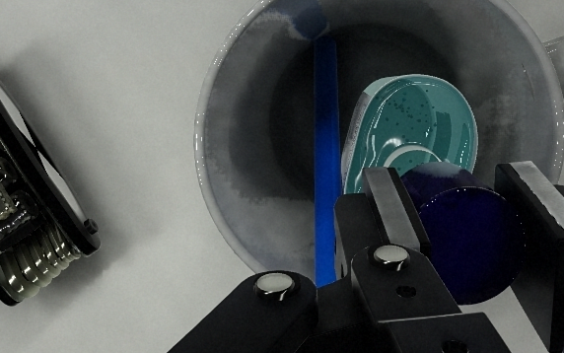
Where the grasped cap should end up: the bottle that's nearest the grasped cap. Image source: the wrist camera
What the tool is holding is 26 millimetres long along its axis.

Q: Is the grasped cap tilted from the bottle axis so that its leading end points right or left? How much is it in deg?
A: Left, 5.7°
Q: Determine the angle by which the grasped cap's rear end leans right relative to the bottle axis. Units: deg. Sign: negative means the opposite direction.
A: 5.7
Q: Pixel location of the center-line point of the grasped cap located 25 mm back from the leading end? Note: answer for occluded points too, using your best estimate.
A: (464, 246)
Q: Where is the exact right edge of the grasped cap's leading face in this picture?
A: (487, 211)
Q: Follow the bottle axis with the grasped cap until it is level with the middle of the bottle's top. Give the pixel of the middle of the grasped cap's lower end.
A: (423, 194)
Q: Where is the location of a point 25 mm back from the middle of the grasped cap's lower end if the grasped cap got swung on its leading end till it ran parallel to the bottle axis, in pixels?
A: (451, 233)
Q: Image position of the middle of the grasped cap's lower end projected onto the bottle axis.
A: (421, 190)
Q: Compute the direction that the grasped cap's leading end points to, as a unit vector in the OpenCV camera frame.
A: [0.00, -0.21, 0.98]
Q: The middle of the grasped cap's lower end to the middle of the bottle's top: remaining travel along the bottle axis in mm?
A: Unclear from nearly end-on: roughly 23 to 44 mm. A side view would help.
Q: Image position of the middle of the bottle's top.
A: (410, 176)
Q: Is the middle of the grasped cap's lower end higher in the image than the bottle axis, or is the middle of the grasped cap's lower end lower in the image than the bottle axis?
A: Lower
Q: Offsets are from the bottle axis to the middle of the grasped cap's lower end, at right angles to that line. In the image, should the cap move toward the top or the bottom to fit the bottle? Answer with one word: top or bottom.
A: top
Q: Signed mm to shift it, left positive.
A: 3.2 mm
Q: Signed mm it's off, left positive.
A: -3.2 mm
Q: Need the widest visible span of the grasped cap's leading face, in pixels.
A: 104 px
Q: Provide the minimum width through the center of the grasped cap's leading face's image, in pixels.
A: 98 px
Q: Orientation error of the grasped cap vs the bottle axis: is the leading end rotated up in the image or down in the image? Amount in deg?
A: Up, 5.4°
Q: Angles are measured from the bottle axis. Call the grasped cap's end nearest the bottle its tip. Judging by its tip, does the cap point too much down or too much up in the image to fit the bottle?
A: up
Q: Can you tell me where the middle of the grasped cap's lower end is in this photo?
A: (435, 211)
